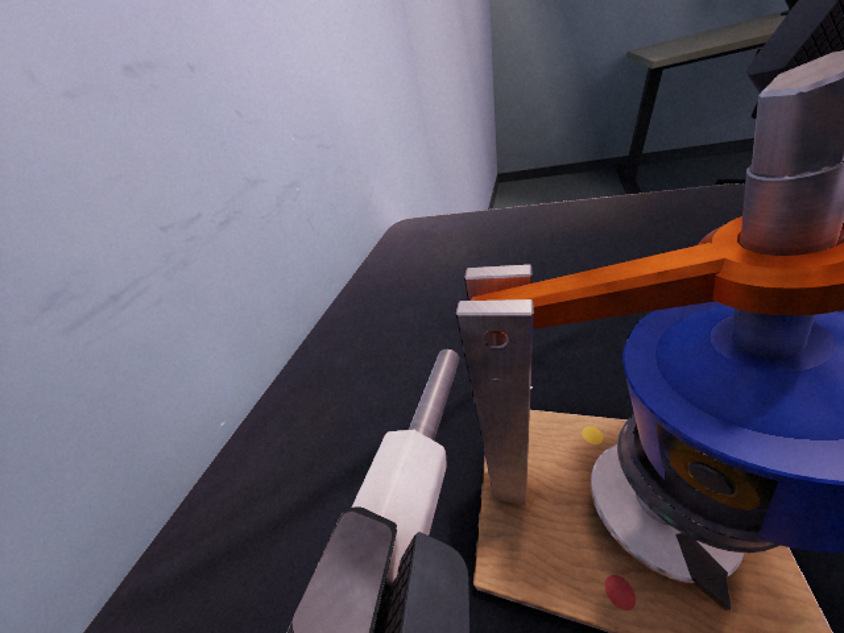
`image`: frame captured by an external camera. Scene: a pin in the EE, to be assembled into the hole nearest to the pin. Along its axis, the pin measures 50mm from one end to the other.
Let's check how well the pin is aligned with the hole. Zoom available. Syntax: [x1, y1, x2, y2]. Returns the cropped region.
[350, 290, 540, 480]
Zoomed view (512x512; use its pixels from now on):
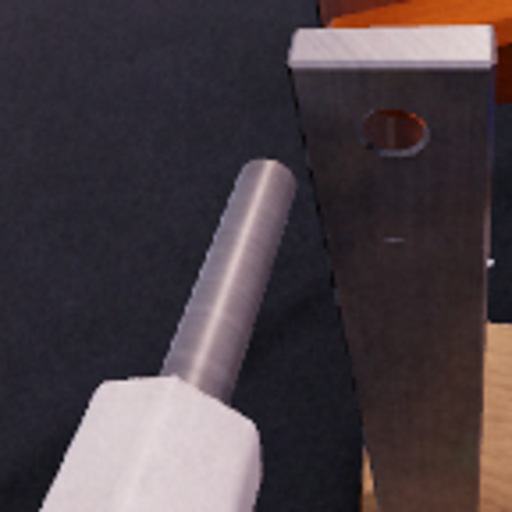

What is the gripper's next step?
Swing the pin's rear end 4 deg right and 7 deg to the far side, pivoting on its leading end. Move the pin 11.7 mm right and 2.4 mm to the near side. Then guide it straight in.

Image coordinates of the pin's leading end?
[270, 174]

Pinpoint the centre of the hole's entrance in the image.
[392, 132]

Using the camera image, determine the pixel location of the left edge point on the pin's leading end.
[243, 168]

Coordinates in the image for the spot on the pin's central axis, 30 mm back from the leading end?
[173, 447]

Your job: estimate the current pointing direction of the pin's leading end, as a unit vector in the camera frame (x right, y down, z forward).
[0.32, -0.58, 0.75]

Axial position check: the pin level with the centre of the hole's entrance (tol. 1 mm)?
No

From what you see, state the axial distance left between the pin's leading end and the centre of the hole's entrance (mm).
6.7 mm

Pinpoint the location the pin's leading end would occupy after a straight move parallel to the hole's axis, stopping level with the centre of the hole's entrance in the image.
[281, 127]
